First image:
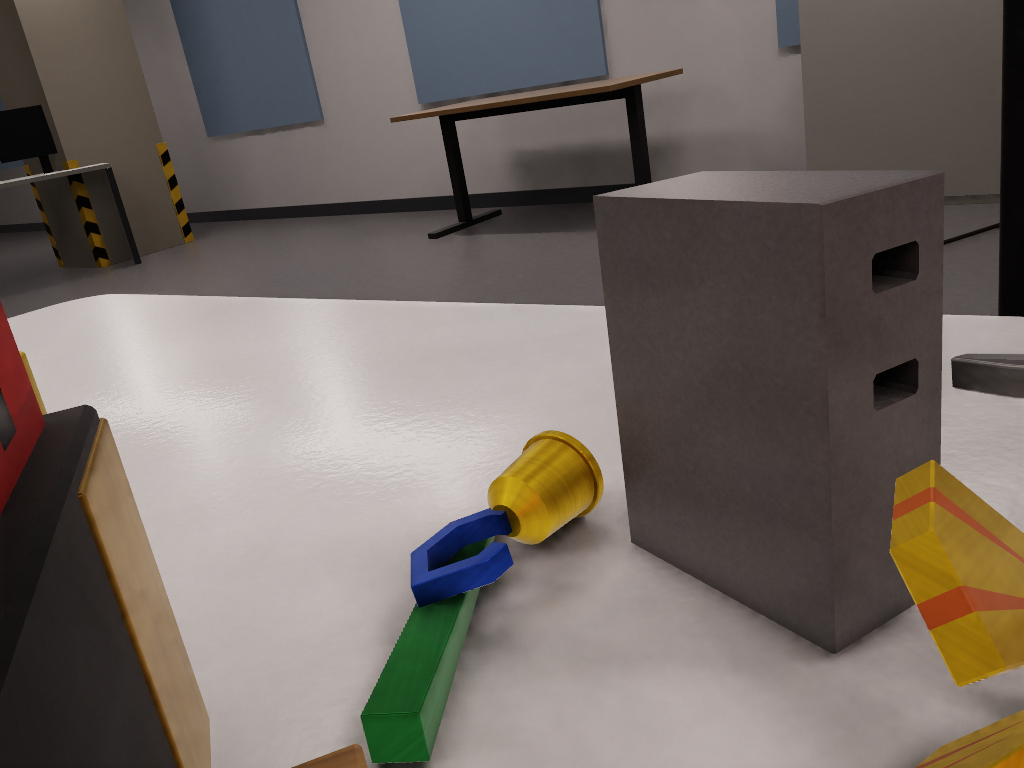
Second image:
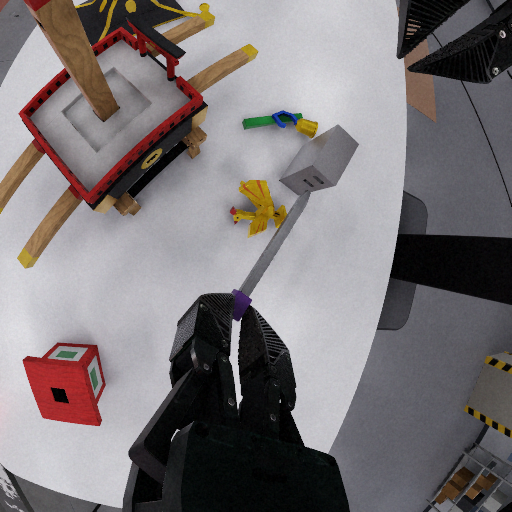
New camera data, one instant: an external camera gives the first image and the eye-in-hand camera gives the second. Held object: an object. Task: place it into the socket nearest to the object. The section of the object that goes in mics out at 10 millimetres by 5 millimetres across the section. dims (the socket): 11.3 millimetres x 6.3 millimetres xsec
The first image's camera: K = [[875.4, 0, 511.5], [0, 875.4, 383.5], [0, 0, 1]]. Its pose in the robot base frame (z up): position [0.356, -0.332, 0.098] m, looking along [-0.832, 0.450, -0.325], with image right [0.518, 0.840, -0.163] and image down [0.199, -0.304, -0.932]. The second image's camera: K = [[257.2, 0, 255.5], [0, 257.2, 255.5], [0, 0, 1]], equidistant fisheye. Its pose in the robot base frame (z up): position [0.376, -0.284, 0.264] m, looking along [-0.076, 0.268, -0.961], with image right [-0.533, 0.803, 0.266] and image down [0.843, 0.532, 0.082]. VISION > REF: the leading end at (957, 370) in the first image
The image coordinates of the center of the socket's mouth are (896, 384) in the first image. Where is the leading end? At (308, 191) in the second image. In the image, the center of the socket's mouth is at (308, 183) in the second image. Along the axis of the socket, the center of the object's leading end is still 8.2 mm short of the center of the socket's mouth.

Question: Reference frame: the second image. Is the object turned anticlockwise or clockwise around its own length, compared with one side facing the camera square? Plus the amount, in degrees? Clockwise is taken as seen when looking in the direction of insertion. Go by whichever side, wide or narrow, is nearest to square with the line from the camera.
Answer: Hard to tell from this view: probably between 38 degrees clockwise and 7 degrees anticlockwise. I'd look again from closer, or from another side.
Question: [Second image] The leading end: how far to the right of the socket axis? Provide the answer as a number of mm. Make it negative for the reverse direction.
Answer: 4
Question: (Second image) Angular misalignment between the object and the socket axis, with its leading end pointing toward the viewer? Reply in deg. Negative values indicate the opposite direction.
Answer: -9
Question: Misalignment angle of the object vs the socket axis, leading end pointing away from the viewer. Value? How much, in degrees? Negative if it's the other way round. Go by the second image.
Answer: 9
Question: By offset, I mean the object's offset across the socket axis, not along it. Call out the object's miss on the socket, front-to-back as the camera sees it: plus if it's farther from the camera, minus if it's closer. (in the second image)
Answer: -2 mm
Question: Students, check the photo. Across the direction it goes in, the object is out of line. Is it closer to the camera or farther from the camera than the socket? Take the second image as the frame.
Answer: Closer
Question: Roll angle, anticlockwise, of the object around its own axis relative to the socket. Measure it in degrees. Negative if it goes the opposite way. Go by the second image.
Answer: -6
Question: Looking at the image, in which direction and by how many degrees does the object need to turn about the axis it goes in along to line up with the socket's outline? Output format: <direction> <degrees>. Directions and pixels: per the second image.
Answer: counterclockwise 6
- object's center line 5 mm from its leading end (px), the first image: (987, 372)
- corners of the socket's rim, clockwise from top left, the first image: (873, 375), (918, 356), (918, 392), (873, 412)
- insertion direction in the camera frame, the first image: [-0.52, -0.20, 0.83]
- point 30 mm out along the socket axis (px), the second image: (293, 207)
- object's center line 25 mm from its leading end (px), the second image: (296, 210)
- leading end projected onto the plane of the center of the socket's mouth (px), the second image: (312, 184)
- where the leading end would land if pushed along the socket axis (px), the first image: (909, 361)
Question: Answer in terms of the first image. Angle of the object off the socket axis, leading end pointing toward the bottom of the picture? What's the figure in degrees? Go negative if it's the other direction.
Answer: 6
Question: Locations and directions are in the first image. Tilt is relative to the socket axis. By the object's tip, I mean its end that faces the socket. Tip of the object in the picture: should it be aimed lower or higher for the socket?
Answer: higher
